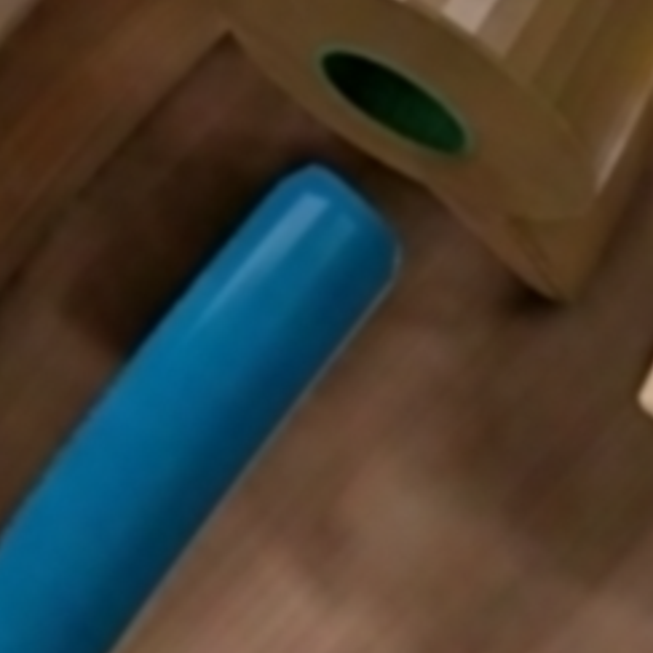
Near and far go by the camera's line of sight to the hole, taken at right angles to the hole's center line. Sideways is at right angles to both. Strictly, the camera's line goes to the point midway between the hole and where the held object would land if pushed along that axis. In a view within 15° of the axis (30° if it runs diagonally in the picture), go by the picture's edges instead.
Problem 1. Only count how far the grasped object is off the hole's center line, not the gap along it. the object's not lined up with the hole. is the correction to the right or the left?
to the left

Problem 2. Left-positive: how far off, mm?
-2.4 mm

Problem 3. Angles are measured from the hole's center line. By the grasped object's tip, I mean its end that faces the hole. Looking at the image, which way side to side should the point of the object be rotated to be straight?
Left

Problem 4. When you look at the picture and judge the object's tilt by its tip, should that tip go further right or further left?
The tip should go further left.

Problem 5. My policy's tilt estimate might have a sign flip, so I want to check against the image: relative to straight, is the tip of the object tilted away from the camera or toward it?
The tip is tilted away from the camera.

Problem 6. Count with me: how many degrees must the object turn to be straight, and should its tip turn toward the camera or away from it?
5 degrees, toward the camera.
